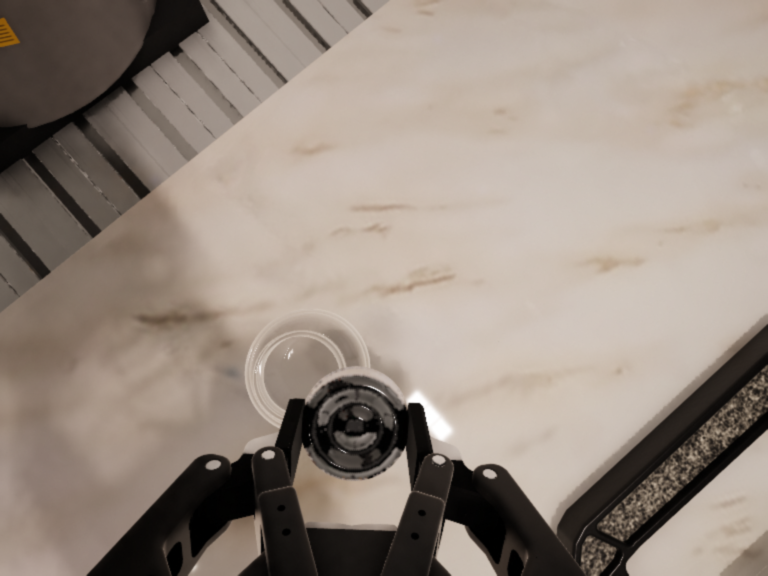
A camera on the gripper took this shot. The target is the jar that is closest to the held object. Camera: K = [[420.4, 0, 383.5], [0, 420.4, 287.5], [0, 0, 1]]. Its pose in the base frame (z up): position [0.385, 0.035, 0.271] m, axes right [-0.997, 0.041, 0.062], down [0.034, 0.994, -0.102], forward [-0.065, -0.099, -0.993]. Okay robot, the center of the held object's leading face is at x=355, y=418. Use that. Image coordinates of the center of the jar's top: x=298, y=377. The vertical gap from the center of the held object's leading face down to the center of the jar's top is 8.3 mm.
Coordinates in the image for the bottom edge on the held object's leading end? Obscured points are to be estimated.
x=355, y=469
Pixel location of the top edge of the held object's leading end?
x=355, y=365
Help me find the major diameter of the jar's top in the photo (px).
95
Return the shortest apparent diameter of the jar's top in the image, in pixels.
90
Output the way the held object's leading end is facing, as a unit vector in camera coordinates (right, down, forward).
[-0.06, -0.05, 1.00]
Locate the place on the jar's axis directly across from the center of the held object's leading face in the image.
x=296, y=379
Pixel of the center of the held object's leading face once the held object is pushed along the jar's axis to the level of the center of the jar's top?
x=355, y=414
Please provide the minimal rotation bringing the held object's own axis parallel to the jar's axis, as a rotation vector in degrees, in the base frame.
[9, 0, 0]
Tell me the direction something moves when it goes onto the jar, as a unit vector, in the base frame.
[0.00, 0.00, -1.00]
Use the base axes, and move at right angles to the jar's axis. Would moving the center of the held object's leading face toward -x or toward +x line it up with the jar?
+x
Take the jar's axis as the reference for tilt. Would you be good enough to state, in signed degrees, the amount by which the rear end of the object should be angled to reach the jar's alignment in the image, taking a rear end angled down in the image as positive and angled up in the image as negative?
-9°
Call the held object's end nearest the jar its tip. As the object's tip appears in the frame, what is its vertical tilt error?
Tip tilted up
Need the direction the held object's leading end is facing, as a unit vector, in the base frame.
[0.00, -0.15, -0.99]
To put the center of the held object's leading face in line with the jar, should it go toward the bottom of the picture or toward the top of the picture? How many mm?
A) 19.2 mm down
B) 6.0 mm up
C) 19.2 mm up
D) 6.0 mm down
C
